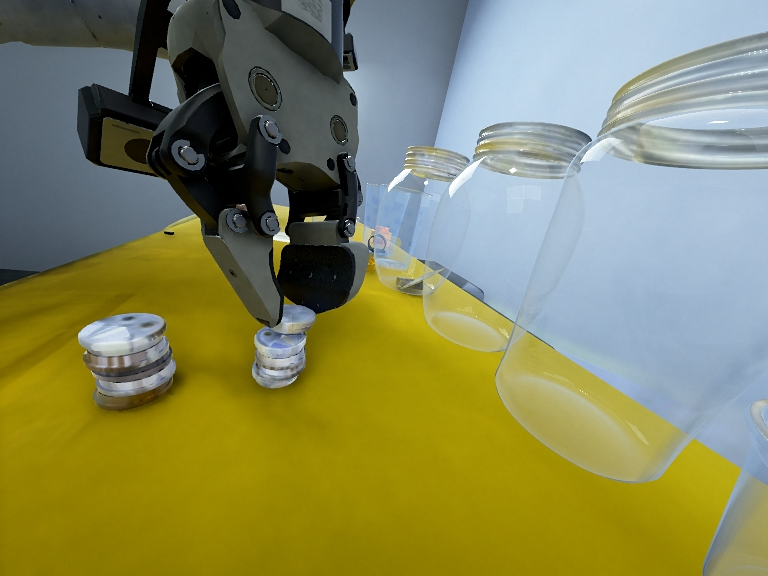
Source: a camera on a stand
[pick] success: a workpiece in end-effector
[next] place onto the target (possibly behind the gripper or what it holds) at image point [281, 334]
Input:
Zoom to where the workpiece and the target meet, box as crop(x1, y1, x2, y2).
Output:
crop(220, 280, 330, 390)
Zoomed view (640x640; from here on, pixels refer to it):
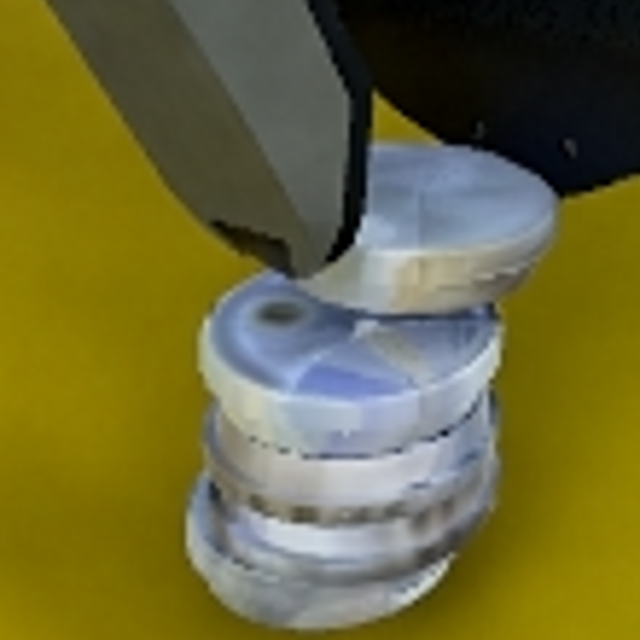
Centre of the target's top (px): (358, 318)
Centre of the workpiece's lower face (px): (411, 255)
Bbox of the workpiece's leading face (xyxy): [275, 203, 538, 315]
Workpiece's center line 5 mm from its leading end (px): (415, 207)
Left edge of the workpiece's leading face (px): (275, 252)
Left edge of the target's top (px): (201, 318)
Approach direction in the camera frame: [-0.20, 0.92, 0.33]
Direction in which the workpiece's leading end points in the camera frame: [-0.18, 0.94, 0.28]
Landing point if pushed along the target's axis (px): (408, 300)
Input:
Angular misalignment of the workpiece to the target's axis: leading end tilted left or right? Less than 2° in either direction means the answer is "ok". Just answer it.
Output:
ok
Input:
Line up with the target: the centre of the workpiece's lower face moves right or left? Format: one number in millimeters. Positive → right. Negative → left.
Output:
-4
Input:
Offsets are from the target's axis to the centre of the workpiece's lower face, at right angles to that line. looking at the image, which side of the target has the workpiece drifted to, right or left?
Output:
right
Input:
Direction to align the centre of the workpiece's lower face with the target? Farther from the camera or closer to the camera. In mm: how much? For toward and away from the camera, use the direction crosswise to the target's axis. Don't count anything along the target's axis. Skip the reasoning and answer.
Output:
3 mm closer
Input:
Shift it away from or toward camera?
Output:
Toward
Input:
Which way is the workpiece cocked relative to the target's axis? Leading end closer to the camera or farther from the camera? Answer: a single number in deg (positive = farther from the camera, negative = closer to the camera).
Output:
-3
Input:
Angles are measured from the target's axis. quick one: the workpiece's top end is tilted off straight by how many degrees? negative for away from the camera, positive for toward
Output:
-3°
